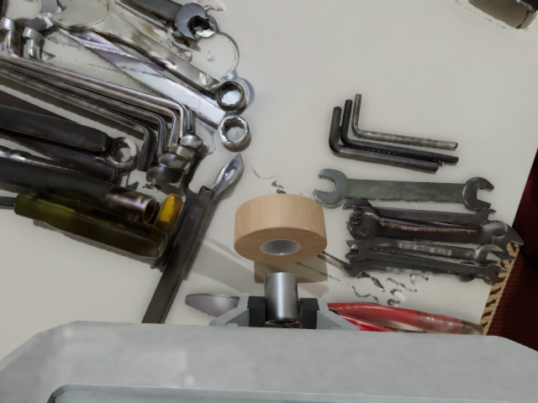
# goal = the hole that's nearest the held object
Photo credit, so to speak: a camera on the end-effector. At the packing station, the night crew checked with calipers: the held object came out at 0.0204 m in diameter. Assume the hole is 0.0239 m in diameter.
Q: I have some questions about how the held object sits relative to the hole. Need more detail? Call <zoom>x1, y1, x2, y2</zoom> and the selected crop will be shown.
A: <zoom>210, 230, 330, 350</zoom>
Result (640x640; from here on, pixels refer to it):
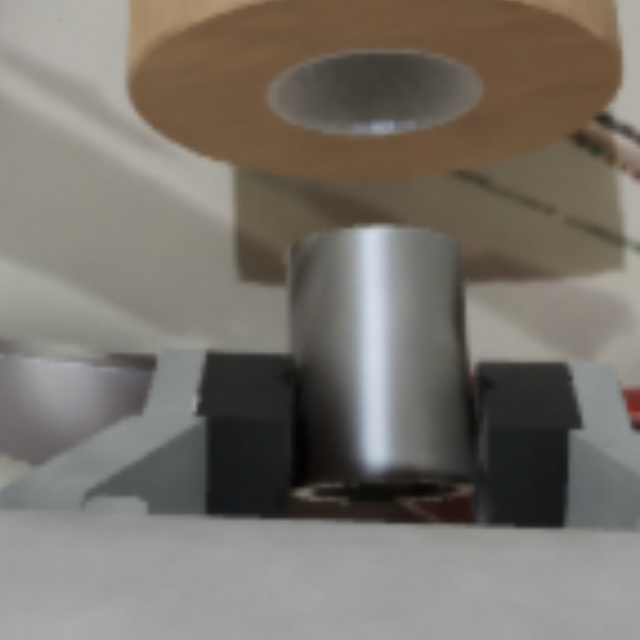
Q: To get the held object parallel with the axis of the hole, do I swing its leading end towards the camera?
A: no
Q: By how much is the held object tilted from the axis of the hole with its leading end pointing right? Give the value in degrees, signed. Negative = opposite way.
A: -0.5
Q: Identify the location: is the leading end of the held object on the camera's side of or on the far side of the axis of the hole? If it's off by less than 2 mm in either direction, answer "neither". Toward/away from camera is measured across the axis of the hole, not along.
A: far side
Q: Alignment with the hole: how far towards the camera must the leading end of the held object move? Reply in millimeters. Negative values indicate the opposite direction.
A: 3.8
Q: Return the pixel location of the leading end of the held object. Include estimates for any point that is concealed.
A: (373, 246)
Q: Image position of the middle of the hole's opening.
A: (374, 94)
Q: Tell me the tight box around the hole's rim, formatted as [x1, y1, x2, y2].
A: [275, 52, 475, 132]
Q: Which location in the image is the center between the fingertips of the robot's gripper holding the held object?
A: (384, 410)
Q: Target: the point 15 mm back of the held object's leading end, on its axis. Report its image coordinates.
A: (379, 381)
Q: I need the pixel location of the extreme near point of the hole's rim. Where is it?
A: (373, 52)
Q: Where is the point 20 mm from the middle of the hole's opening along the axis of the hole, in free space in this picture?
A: (381, 261)
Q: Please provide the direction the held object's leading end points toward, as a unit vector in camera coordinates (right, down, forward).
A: [-0.03, -0.90, 0.43]
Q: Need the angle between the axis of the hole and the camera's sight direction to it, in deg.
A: 67.3 deg
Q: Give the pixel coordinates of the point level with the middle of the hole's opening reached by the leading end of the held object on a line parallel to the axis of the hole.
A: (367, 107)
